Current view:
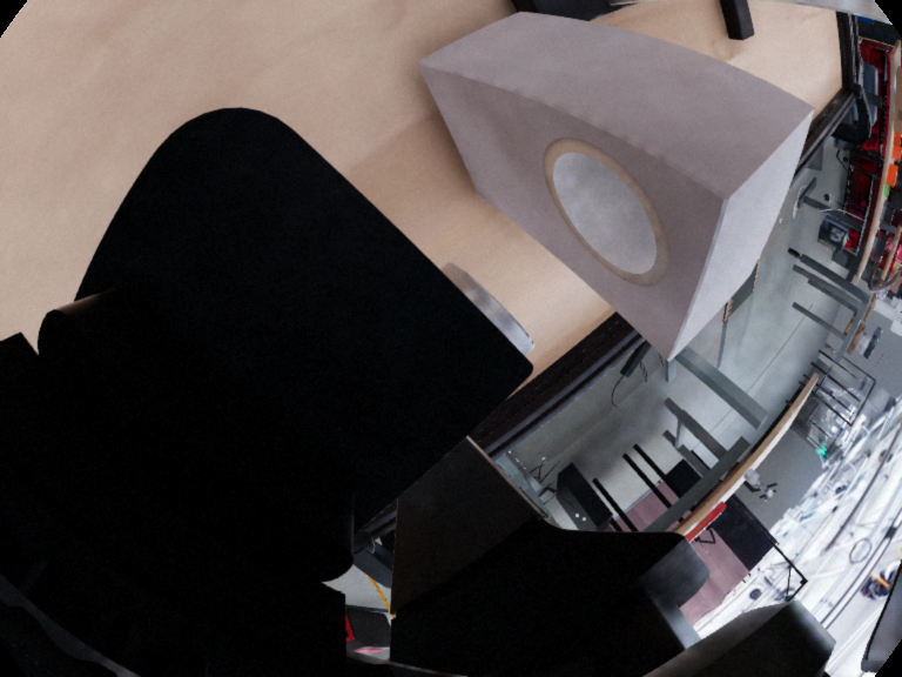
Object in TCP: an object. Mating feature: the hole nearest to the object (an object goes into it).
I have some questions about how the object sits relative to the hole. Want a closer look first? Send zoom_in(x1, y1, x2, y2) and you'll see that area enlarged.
zoom_in(390, 110, 760, 480)
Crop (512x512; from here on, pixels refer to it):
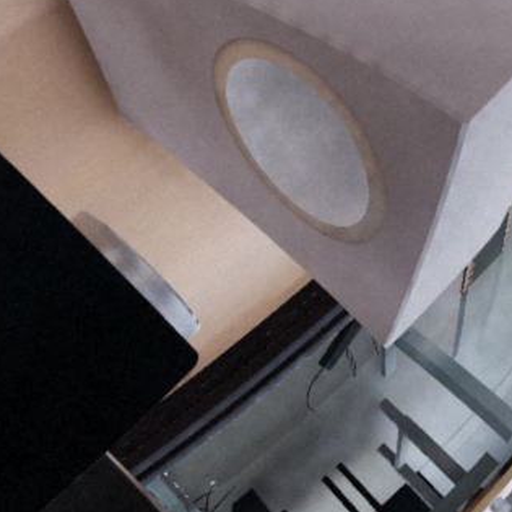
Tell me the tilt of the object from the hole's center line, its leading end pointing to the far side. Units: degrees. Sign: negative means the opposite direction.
0
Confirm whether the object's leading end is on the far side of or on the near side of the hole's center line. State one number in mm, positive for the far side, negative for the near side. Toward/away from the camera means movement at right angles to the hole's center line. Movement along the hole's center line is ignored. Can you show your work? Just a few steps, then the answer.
Leading end at [140, 269], hole at [292, 145]
Gap along the axis ≈ 30.3 mm
Pushed straight in, it lands at [264, 171]
Its miss has a component of 38.4 px to the far side
Scale that way ≈ 2.44 px/mm
Offset = 38.4 / 2.44 = 15.7 mm
=> +15.7
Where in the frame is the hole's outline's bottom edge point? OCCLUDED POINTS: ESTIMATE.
[351, 225]
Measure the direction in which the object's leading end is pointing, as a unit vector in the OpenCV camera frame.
[0.70, -0.71, -0.03]
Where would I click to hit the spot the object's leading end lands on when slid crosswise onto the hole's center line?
[147, 258]
